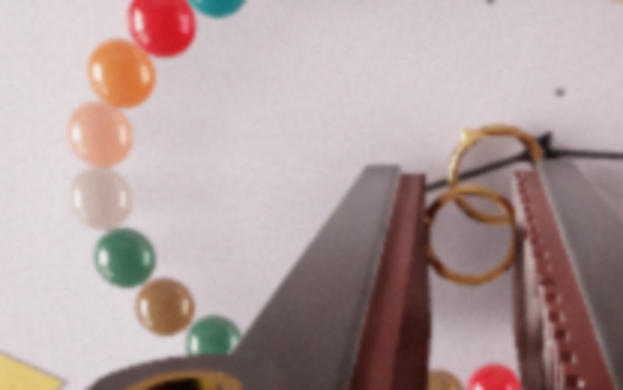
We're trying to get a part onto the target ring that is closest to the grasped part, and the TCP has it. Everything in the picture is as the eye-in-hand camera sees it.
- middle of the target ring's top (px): (495, 175)
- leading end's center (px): (473, 232)
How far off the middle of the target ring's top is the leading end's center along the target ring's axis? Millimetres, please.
Can't tell exactly from nearly end-on: about 0 to 12 mm. A look from the side would settle it.
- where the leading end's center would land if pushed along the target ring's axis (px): (472, 224)
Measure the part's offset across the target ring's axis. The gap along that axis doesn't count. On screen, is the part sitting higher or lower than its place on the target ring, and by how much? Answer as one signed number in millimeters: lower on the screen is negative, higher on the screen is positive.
-6.3 mm
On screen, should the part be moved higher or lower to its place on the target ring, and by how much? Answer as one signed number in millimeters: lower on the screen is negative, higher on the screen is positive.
+6.3 mm
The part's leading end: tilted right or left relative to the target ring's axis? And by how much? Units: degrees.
Hard to tell from this view: somewhere between 17° left and 12° right. A closer look or another angle would help.
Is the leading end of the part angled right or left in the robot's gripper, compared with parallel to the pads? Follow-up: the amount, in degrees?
Can't tell exactly from this view: somewhere between 29° left and 8° right. I'd look again from closer, or from another side.
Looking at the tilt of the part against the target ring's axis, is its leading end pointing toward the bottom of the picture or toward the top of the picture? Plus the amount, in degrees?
Hard to tell from this view: somewhere between 12° up and 18° down. I'd look again from closer, or from another side.
